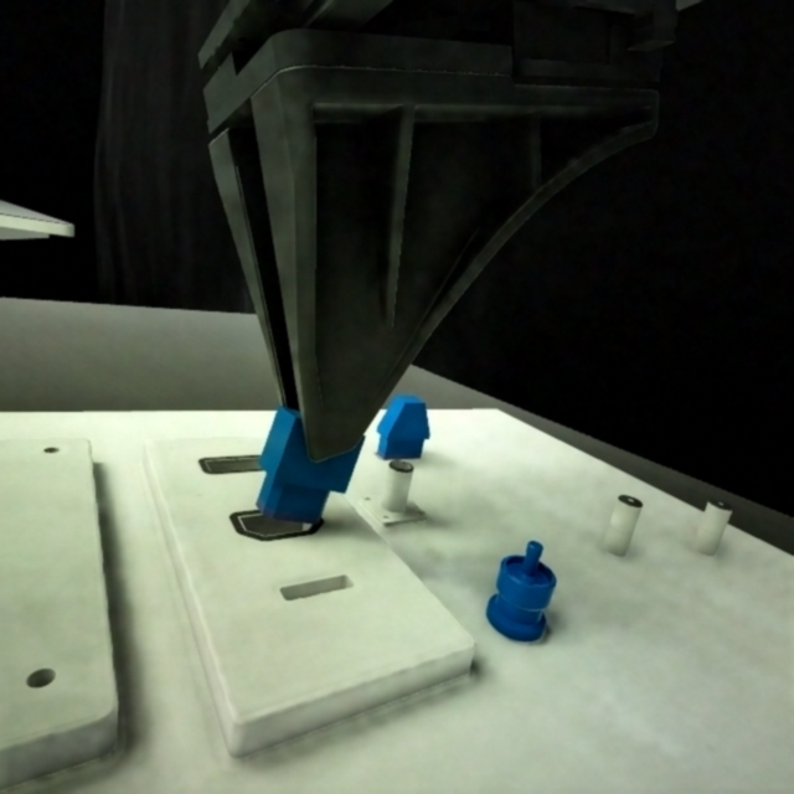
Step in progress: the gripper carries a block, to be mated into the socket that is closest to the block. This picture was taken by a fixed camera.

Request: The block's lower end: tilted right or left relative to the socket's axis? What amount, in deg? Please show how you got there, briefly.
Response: Lower end at (289, 515)
10 mm back along its center line: (301, 480)
If it were straight, that would be at (293, 480)
The difference has a component of 7.9 px right
At about 3.9 px/mm, that's 7.9 / 3.9 = 2.0 mm
Its rear end leans asin(2.0 / 10) = 12° that way, so its lower end points left
Answer: 12° left
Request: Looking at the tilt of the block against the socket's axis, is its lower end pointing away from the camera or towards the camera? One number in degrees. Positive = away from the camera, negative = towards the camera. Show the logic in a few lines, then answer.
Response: Lower end at (289, 515)
10 mm back along its center line: (301, 480)
If it were straight, that would be at (293, 480)
The difference has a component of 3.1 px away from the camera
At about 1.69 px/mm, that's 3.1 / 1.69 = 1.8 mm
Its rear end leans asin(1.8 / 10) = 10° that way, so its lower end points towards the camera
Answer: -10
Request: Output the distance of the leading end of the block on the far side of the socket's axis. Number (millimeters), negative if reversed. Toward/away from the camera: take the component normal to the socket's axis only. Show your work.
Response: Lower end at (289, 515), socket at (279, 522)
Gap along the axis ≈ 2.9 mm
Pushed straight in, it lands at (287, 525)
Its miss has a component of 2.2 px towards the camera
Scale that way ≈ 1.97 px/mm
Offset = 2.2 / 1.97 = 1.1 mm
Answer: -1.1
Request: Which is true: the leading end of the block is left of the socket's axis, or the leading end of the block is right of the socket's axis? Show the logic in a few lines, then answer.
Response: Lower end at (289, 515), socket at (279, 522)
Gap along the axis ≈ 2.9 mm
Pushed straight in, it lands at (287, 525)
Its miss has a component of 8.3 px right
Scale that way ≈ 3.84 px/mm
Offset = 8.3 / 3.84 = 2.2 mm
Answer: right
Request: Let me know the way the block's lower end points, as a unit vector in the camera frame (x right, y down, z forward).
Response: [-0.34, 0.94, 0.04]
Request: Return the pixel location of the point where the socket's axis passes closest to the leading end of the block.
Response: (280, 512)
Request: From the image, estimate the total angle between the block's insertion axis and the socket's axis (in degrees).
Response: 16
